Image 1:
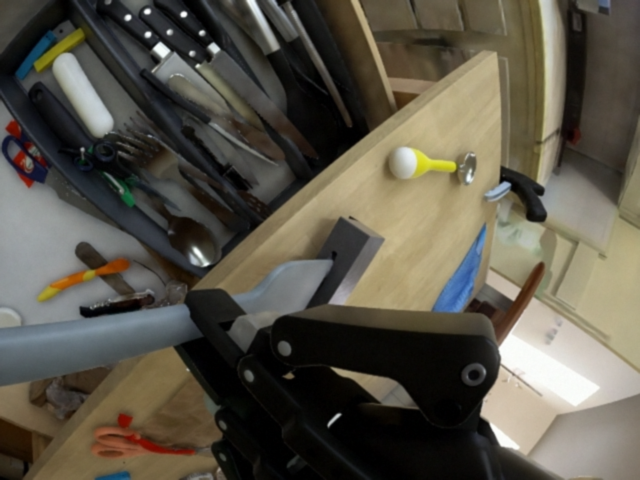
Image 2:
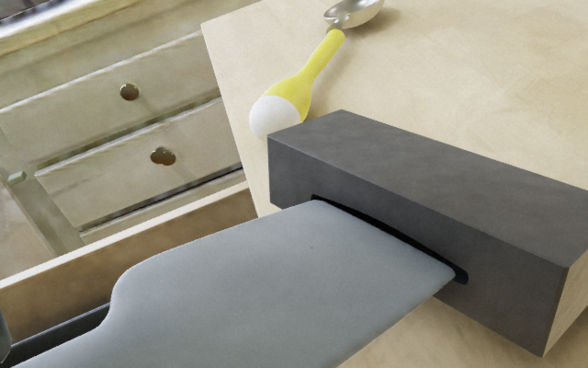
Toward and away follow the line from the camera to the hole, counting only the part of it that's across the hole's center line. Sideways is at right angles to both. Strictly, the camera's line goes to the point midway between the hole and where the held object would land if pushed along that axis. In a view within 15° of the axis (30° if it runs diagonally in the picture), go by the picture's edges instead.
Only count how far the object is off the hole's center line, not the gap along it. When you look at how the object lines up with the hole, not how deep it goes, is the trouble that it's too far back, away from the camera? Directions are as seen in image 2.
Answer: No
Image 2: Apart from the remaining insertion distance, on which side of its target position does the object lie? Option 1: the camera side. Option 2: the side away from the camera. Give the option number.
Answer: 1
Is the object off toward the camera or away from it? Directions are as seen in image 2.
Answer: toward
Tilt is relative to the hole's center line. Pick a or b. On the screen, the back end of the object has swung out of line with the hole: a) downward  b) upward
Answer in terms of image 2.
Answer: b
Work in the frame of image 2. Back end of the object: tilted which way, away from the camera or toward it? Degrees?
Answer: Toward the camera, 2°
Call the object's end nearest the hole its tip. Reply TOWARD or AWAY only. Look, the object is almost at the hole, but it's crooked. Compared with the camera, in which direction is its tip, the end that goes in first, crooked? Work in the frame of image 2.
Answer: AWAY
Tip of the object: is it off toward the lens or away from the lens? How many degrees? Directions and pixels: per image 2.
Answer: Away from the lens, 2°
